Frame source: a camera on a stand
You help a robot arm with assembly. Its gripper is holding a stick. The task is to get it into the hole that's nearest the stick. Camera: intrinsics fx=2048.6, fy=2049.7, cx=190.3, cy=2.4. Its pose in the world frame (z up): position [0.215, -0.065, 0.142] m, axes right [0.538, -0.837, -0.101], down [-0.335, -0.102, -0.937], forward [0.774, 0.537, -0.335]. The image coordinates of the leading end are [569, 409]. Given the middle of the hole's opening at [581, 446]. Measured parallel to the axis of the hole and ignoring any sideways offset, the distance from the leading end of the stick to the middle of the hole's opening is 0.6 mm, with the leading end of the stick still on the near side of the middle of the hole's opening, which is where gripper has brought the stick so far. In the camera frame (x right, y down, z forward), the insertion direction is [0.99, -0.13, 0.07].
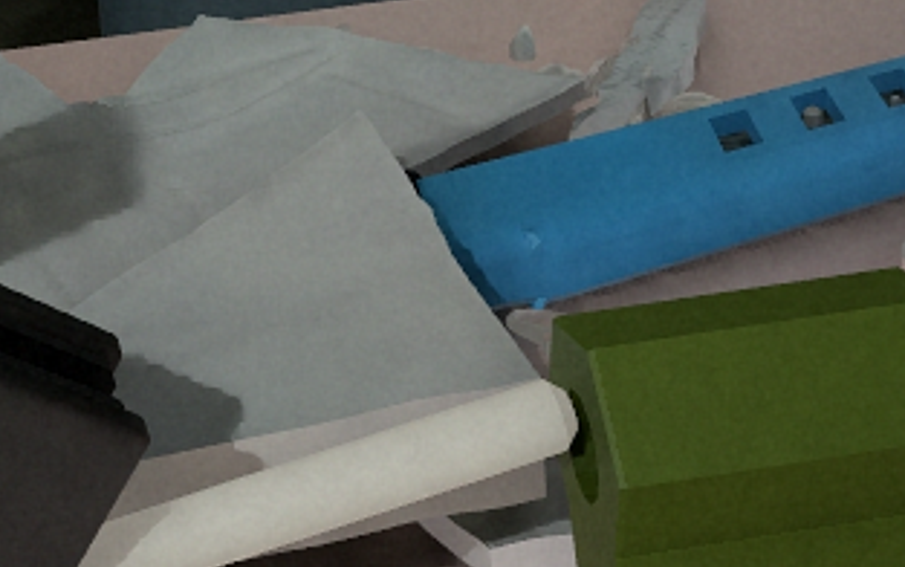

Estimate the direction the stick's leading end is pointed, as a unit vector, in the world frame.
[0.68, -0.72, 0.15]
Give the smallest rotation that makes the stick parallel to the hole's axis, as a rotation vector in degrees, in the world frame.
[7, 5, -4]
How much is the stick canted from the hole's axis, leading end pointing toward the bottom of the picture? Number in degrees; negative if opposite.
-9
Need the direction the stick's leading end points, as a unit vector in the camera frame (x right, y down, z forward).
[0.95, -0.29, 0.09]
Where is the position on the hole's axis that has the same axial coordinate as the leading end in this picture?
[575, 447]
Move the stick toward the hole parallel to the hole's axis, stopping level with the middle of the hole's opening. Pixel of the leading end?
[575, 409]
